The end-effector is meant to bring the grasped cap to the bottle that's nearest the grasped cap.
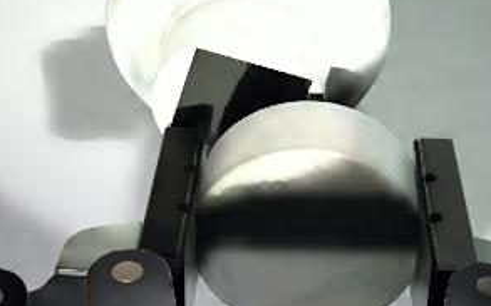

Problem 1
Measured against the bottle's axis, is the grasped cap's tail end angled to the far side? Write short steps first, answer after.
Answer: If it were straight, the grasped cap would be seen about 43° from end-on
It's seen about 36° from end-on
Its tail end leans 43 - 36 = 7° to the near side, so its leading end points to the far side
Final answer: No
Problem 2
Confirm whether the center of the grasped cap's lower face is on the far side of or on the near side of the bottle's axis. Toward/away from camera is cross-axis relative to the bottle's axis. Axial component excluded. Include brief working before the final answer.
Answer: Leading end at (309, 193), bottle at (238, 107)
Gap along the axis ≈ 7.0 mm
Pushed straight on, it lands at (310, 167)
Its miss has a component of 54.2 px to the far side
Scale that way ≈ 4.2 px/mm
Offset = 54.2 / 4.2 = 12.9 mm
Final answer: Far side
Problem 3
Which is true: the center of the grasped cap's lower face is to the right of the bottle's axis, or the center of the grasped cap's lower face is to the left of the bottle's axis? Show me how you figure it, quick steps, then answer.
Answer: Leading end at (309, 193), bottle at (238, 107)
Gap along the axis ≈ 7.0 mm
Pushed straight on, it lands at (310, 167)
Its miss has a component of 76.1 px right
Scale that way ≈ 5.51 px/mm
Offset = 76.1 / 5.51 = 13.8 mm
Final answer: Right
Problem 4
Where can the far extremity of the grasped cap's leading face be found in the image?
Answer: (300, 275)
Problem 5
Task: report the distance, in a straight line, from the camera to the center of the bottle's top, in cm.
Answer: 18.3 cm
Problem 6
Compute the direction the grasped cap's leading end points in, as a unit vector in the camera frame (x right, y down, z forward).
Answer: [-0.01, -0.52, 0.86]
